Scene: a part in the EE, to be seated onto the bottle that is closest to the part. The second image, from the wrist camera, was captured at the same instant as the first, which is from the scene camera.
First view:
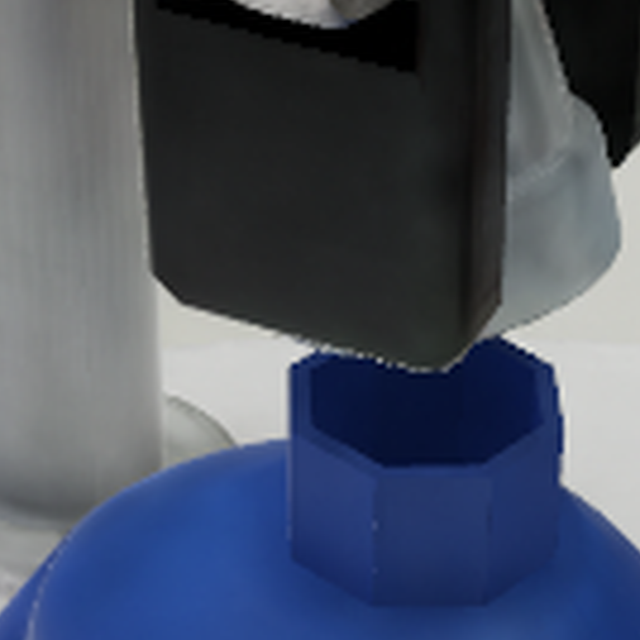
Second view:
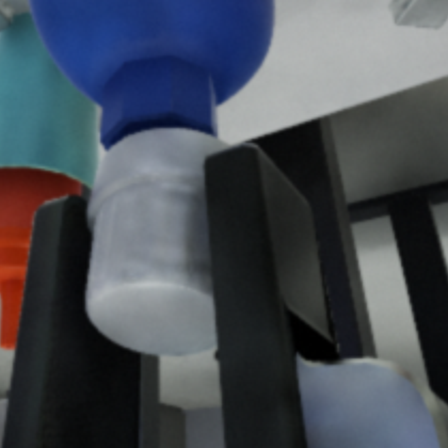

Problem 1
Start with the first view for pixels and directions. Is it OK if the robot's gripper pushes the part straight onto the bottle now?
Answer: No. Tilt the part's rear end 15 deg right and 8 deg closer to the camera, pivoting on its leading end. Move the part 1 mm left and 3 mm closer to the camera. Then slide it straight on.
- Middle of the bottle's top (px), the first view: [427, 396]
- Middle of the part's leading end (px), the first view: [444, 273]
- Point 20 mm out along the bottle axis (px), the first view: [439, 142]
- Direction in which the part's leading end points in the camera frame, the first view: [0.15, 0.85, 0.50]
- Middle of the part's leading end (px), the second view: [176, 186]
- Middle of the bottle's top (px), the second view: [160, 146]
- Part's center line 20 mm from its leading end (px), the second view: [160, 297]
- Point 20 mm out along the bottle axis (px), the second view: [161, 262]
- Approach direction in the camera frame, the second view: [0.01, -0.86, 0.52]
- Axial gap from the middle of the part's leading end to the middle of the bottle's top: 8 mm
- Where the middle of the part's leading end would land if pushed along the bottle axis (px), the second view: [174, 140]
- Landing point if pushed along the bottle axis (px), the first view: [439, 373]
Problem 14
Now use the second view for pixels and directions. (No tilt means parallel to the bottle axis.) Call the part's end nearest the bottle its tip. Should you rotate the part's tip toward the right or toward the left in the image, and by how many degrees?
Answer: Toward the left, 7°
